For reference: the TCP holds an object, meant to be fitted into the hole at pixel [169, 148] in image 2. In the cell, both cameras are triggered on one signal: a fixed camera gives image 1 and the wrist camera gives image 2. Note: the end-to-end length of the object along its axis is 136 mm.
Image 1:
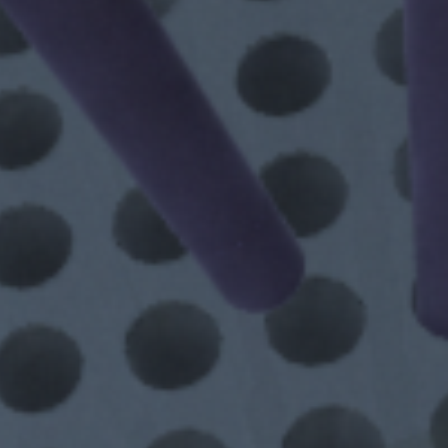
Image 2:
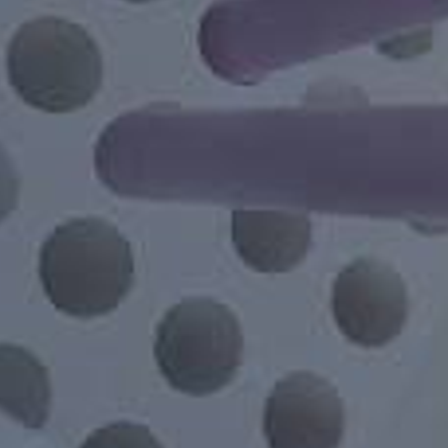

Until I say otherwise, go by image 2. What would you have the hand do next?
Tilt the object's rear end 6.0° up in the image and 10.0° farther from the camera, pivoting on its leading end. Shift the object 5.3 mm farther from the camera. Then slide it straight in.
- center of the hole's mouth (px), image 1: [314, 319]
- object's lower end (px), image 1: [265, 277]
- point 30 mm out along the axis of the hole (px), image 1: [284, 150]
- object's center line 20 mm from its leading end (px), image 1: [192, 171]
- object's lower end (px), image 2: [135, 154]
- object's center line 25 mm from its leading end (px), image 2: [238, 157]
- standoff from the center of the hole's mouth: 3.3 mm
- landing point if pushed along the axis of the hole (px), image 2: [118, 159]
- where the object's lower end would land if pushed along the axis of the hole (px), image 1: [269, 293]
